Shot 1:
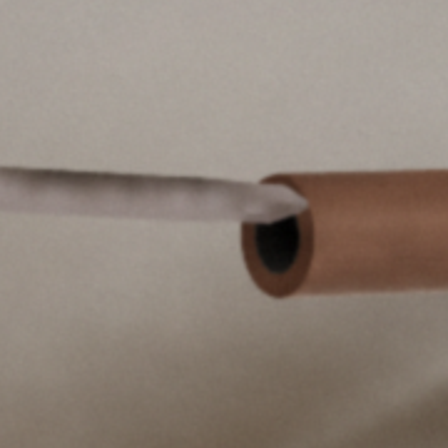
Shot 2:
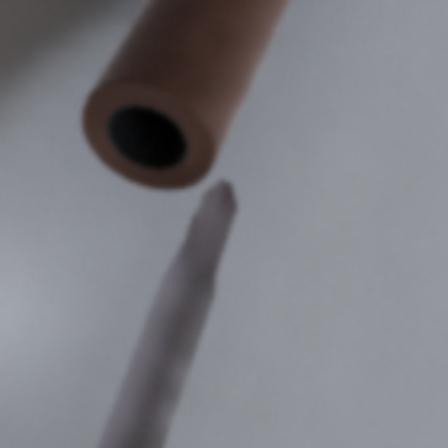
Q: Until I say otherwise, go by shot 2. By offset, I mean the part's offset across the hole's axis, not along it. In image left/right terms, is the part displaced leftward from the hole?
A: No
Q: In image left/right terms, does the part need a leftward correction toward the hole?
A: Yes
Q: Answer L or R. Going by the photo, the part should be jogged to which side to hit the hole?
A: L
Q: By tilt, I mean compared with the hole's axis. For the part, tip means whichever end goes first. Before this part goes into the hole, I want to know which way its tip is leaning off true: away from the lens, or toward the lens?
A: Away from the lens
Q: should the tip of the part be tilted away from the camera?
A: no
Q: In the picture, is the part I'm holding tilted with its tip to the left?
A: Yes
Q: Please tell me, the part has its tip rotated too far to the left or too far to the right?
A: Too far to the left.
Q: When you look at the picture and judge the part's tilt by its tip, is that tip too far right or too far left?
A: The tip is too far left.
